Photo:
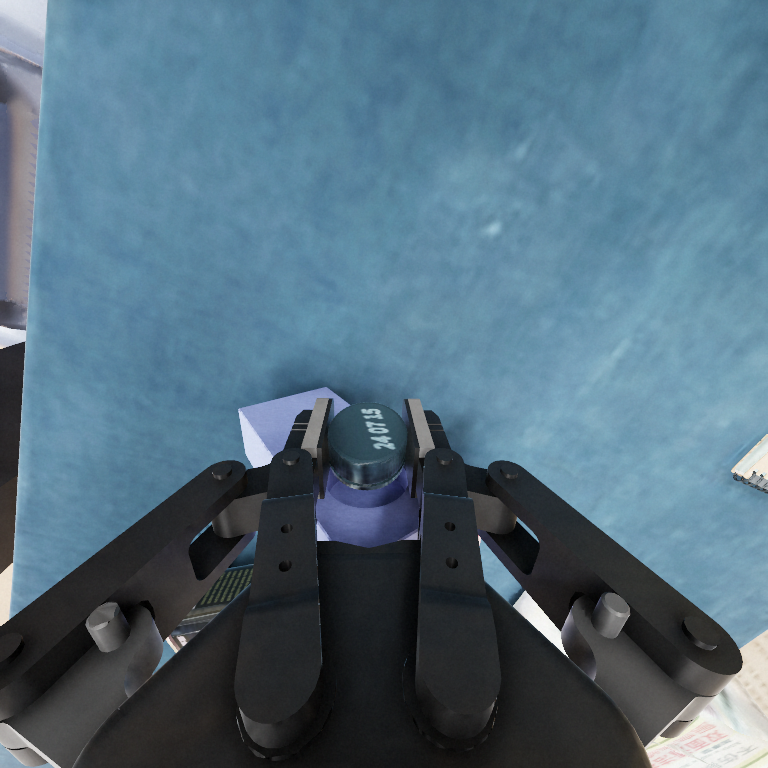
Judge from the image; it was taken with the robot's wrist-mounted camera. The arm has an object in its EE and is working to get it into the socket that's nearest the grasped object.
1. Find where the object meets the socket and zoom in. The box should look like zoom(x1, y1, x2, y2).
zoom(310, 390, 450, 530)
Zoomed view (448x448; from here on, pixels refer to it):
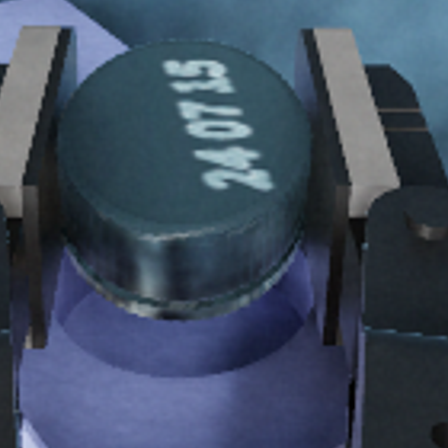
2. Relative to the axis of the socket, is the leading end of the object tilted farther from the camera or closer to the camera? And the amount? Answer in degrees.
Farther, 21°
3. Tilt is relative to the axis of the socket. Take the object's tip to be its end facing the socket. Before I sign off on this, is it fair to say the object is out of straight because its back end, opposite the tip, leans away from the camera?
No
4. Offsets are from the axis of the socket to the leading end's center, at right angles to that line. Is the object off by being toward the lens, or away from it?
Away from the lens, 2 mm.
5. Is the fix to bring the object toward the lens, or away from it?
Toward the lens, 2 mm.
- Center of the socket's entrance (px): [184, 281]
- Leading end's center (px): [183, 210]
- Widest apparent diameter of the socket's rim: 263 px
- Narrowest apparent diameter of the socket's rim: 173 px
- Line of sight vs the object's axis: 33°
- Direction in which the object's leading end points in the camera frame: [-0.06, 0.70, 0.71]
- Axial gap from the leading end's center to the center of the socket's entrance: 10 mm
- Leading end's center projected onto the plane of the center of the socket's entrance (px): [182, 273]
